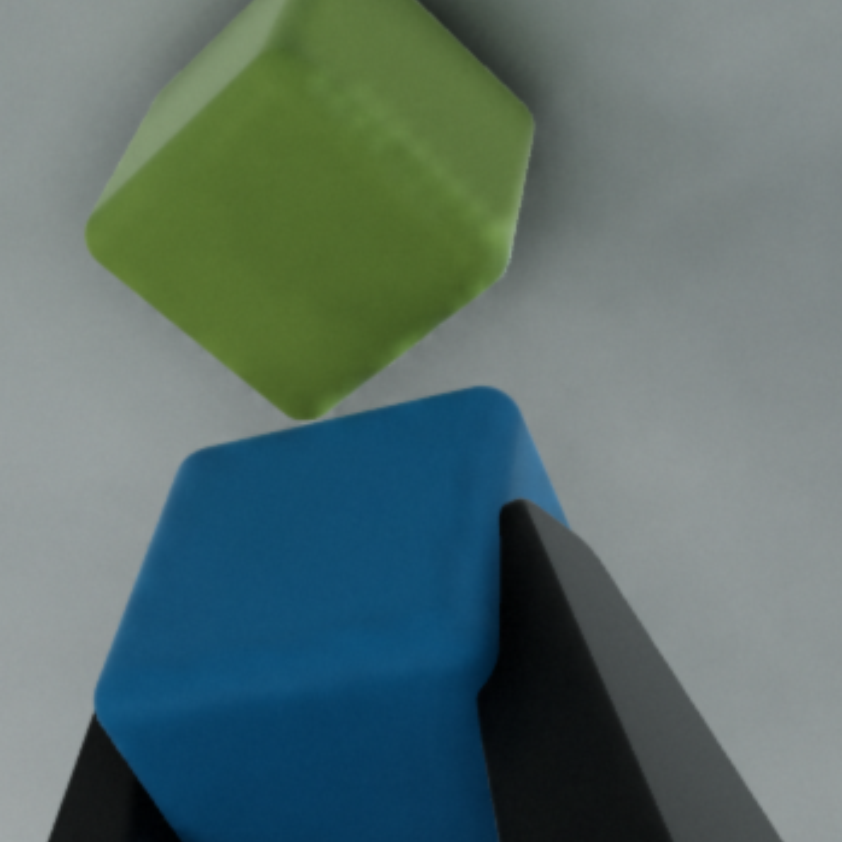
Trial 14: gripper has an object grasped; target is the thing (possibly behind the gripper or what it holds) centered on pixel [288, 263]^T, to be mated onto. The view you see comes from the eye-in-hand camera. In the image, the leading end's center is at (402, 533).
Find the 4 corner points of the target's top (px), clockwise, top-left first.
(71, 251), (274, 60), (510, 275), (300, 437)
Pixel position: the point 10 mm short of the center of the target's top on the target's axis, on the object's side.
(261, 335)
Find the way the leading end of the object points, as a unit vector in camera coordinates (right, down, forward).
[0.10, -0.61, 0.79]
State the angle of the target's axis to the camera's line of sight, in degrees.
35 deg
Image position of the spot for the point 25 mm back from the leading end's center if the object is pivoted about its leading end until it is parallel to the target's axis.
(343, 794)
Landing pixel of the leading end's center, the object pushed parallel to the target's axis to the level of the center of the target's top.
(436, 387)
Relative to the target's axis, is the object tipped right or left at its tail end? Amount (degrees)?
right, 1 deg
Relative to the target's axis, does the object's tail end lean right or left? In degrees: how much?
right, 1 deg
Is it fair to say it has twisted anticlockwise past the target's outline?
No
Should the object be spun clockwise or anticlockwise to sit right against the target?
anticlockwise
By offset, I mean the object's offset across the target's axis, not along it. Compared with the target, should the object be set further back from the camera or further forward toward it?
Further forward
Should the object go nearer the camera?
Yes
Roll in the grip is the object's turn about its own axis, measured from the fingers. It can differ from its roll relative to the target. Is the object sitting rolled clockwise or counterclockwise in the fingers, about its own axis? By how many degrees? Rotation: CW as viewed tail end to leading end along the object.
clockwise, 12 deg
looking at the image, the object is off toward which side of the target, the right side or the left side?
the right side
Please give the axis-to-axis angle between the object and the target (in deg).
1 deg
